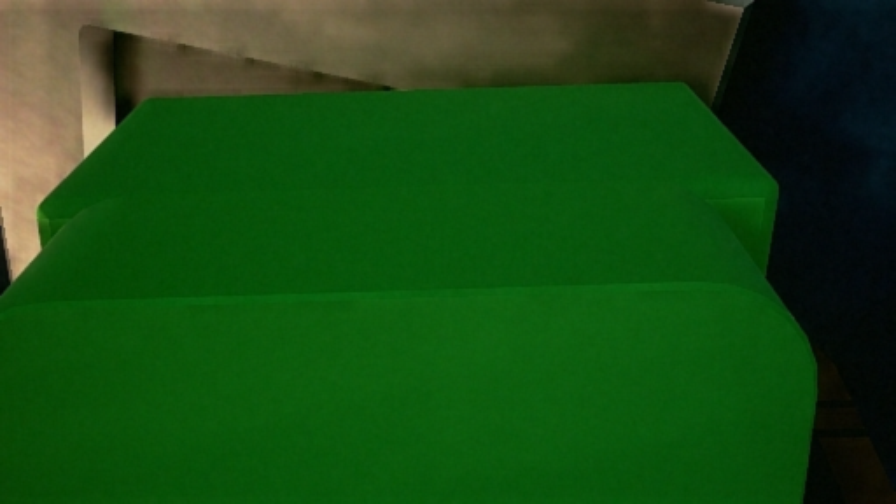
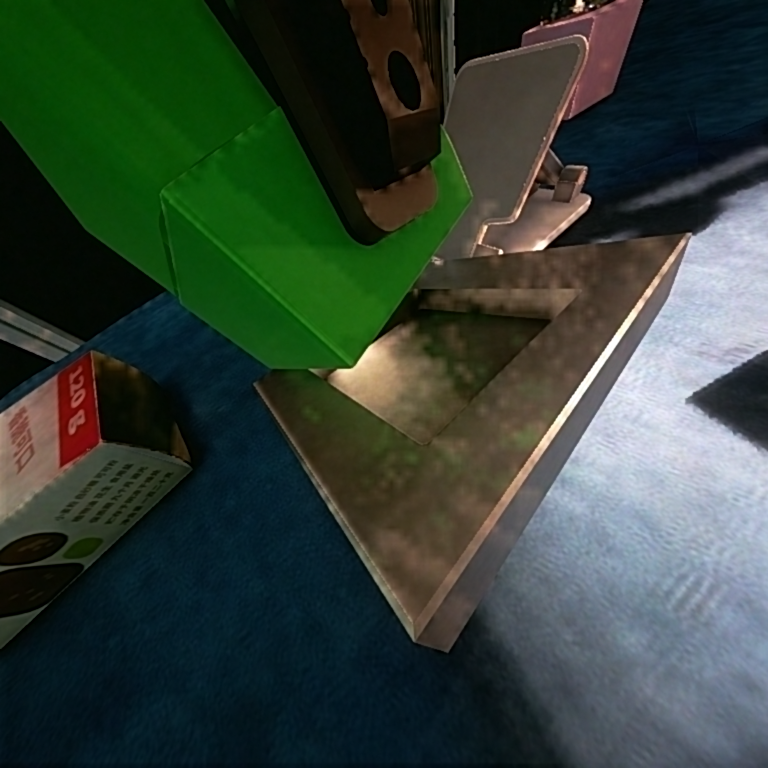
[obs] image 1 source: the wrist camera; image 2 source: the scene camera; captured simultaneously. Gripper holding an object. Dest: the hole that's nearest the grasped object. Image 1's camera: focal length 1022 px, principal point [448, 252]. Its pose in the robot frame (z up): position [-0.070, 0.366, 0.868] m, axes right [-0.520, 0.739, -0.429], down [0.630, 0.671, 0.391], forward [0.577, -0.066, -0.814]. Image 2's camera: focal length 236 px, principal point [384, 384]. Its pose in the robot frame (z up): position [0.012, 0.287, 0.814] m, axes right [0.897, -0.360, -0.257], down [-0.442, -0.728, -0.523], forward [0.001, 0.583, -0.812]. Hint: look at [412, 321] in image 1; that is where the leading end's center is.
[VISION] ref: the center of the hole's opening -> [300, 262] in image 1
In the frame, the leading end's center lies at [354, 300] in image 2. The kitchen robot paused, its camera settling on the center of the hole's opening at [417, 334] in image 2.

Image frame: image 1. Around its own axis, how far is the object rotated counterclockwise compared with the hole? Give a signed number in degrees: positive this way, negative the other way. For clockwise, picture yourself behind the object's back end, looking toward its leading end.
10
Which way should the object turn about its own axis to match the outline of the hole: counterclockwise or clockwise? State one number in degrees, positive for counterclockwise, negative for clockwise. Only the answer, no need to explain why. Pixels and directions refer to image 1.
-10
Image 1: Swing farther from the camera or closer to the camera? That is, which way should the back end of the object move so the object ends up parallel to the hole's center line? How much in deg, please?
Farther, 16 degrees
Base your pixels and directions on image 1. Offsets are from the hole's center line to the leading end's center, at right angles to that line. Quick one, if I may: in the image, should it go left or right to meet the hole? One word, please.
left
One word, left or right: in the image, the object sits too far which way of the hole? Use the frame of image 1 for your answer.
right
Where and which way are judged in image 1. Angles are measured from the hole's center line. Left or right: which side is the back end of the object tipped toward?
Right
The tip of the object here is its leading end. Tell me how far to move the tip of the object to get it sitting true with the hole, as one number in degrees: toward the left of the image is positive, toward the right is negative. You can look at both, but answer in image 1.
-5°
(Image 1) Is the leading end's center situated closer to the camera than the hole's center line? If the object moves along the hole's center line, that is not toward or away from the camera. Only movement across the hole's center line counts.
Yes
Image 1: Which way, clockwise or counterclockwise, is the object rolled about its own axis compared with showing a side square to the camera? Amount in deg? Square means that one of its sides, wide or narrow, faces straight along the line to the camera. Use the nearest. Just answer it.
Counterclockwise, 4 degrees
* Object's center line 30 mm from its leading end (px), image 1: [407, 454]
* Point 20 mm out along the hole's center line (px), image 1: [257, 352]
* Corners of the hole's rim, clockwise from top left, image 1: [56, 18], [574, 124], [494, 456], [94, 366]
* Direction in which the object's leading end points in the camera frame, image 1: [-0.01, -0.40, 0.92]
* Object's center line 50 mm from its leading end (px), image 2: [211, 137]
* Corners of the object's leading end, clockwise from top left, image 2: [351, 272], [474, 198], [361, 372], [271, 370]
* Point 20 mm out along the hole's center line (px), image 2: [398, 275]
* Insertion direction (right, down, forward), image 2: [0.36, 0.73, 0.59]
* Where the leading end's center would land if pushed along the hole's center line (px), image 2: [370, 336]
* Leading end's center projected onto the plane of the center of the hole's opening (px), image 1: [433, 254]
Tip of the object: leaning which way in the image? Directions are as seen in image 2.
Right
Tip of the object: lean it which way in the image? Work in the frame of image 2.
Left
